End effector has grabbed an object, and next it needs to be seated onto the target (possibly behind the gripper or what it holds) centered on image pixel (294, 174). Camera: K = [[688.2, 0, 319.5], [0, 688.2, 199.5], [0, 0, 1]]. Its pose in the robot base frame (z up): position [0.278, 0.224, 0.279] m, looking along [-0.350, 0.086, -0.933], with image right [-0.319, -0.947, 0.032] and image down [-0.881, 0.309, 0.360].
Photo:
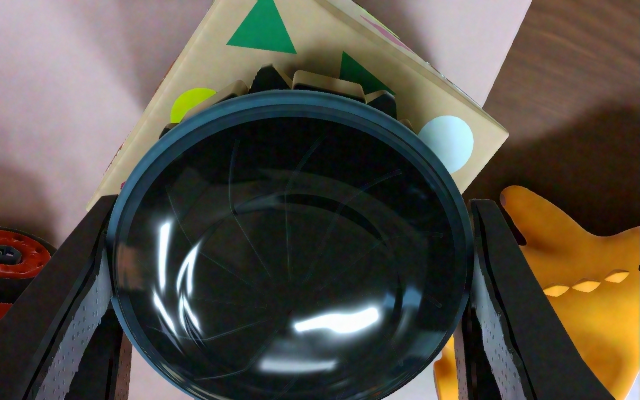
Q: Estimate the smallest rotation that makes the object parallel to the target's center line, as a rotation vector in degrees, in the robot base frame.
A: [1, 0, 0]
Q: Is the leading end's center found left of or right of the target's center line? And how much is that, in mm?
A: 0 mm
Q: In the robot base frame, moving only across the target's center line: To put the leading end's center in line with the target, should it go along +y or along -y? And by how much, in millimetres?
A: 2 mm -y
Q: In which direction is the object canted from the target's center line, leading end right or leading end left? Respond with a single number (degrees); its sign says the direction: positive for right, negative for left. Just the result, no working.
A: 1
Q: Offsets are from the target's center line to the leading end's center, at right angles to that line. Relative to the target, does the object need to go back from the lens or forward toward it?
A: Forward toward the lens, 5 mm.
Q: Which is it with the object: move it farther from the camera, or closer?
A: Move it closer to the camera, 5 mm.
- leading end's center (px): (295, 213)
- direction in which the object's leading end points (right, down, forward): [-0.01, -0.36, 0.93]
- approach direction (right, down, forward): [-0.03, -0.36, 0.93]
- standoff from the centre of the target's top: 5 mm
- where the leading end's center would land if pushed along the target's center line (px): (295, 202)
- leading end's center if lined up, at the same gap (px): (294, 185)
